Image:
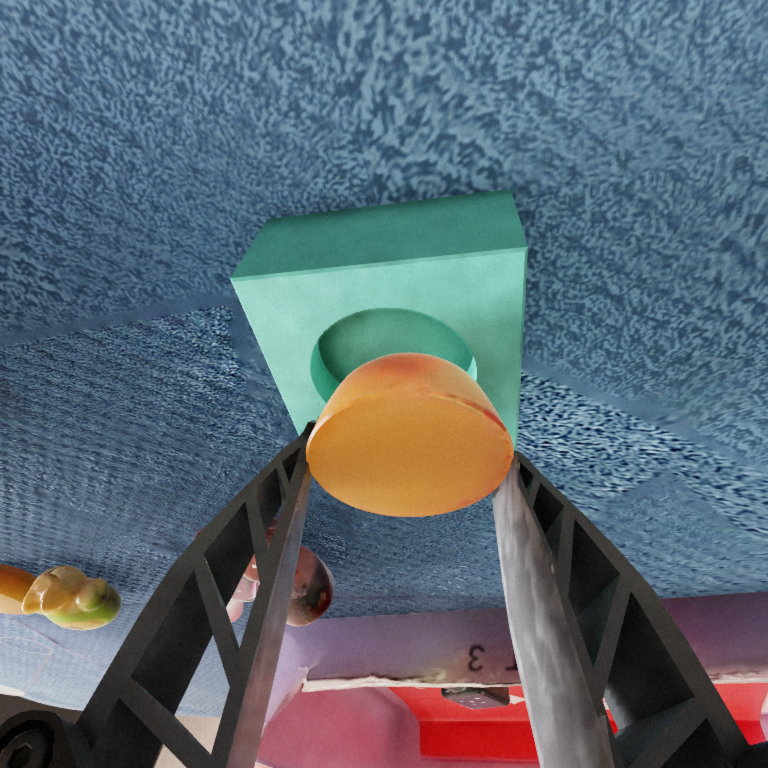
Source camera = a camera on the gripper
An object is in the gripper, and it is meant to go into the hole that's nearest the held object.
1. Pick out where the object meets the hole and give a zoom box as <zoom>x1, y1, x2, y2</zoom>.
<zoom>150, 160, 570, 580</zoom>
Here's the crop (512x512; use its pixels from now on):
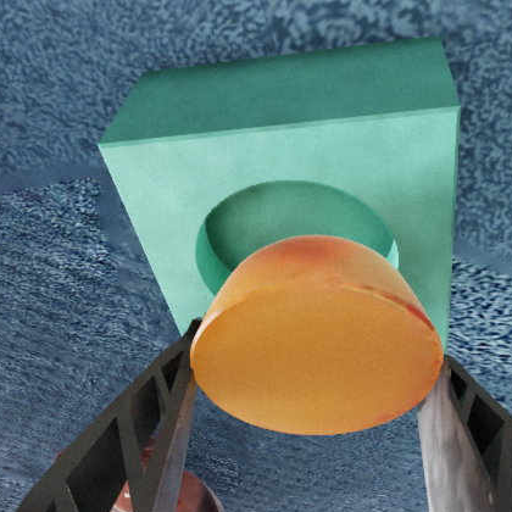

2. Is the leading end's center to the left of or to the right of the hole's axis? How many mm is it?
right, 4.0 mm

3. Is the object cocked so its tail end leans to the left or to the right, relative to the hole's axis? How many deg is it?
right, 4°

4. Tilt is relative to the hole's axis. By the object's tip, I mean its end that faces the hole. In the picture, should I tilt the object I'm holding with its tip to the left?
No

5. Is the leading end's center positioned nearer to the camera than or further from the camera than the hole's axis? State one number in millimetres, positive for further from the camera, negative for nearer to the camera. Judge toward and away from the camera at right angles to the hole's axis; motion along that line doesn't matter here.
0.4

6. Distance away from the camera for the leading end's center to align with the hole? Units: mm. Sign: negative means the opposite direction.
-0.4

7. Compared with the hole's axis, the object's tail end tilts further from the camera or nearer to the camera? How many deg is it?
0°

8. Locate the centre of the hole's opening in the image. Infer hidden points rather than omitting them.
(295, 264)

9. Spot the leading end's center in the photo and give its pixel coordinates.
(314, 296)

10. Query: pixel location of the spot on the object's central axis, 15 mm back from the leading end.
(315, 363)

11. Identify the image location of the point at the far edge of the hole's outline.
(290, 330)

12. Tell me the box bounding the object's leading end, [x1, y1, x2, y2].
[228, 229, 401, 349]

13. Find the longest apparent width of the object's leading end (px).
174 px

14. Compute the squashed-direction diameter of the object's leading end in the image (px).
120 px

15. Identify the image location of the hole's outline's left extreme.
(195, 256)

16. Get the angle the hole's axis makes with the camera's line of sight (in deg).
43°

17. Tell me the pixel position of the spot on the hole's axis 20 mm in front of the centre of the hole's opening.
(286, 347)

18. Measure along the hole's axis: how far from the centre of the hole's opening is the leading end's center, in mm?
7.4 mm

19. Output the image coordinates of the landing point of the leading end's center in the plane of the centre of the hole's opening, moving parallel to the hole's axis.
(316, 268)

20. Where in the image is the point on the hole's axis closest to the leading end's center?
(292, 292)
